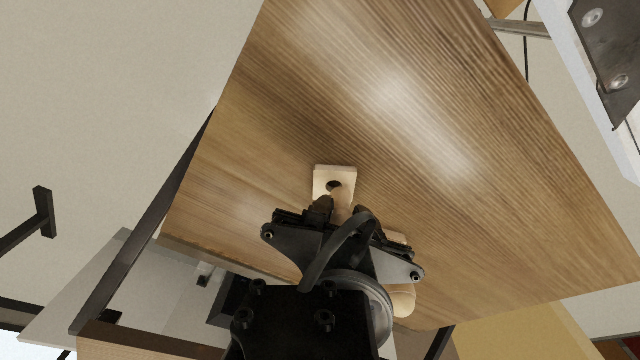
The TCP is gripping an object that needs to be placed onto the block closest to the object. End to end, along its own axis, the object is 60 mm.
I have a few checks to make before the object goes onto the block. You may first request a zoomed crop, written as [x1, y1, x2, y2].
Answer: [240, 170, 380, 310]
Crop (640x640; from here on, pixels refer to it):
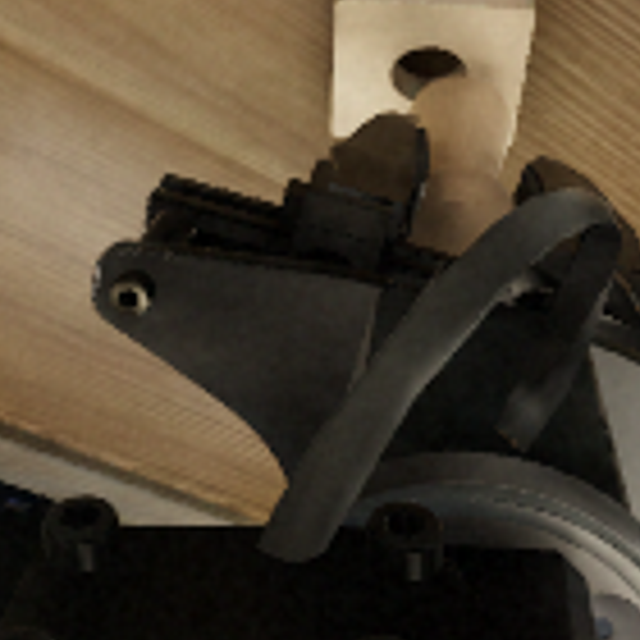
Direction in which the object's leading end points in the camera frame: [0.09, -0.27, 0.96]
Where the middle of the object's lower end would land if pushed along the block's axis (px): (458, 97)
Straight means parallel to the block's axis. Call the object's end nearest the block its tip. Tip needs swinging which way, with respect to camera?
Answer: Toward the camera.
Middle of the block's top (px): (427, 77)
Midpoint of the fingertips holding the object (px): (459, 189)
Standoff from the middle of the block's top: 10 mm
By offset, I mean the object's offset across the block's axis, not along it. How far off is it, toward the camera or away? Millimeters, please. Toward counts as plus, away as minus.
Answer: -6 mm
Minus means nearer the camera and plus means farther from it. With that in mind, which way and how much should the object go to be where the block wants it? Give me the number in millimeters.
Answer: -6 mm
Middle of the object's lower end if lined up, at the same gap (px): (427, 105)
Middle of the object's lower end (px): (458, 125)
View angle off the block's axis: 41 degrees
